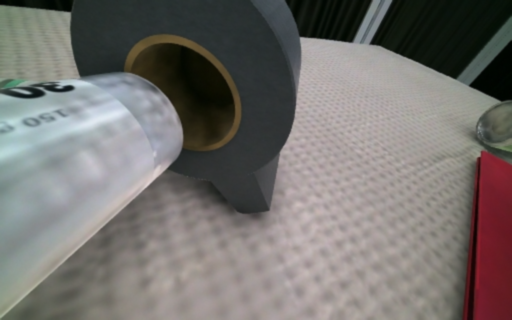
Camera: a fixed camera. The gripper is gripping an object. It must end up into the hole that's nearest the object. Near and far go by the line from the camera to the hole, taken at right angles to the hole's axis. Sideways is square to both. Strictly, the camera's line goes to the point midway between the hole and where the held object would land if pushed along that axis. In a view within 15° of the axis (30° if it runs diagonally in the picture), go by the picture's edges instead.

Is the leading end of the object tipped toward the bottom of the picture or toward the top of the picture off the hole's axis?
Down

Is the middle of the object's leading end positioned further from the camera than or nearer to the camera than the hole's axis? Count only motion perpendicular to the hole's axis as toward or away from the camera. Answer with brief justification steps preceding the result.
Leading end at [140, 123], hole at [182, 103]
Gap along the axis ≈ 5.1 mm
Pushed straight in, it lands at [148, 117]
Its miss has a component of 34.2 px further from the camera
Scale that way ≈ 1.94 px/mm
Offset = 34.2 / 1.94 = 17.6 mm
Answer: Further

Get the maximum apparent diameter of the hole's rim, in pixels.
120 px

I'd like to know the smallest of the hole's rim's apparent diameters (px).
86 px

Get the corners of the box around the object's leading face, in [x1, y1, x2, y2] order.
[96, 71, 184, 166]

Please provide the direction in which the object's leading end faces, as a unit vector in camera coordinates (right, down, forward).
[0.24, -0.48, 0.84]

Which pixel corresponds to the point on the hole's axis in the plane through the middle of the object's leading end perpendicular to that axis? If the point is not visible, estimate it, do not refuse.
[176, 109]
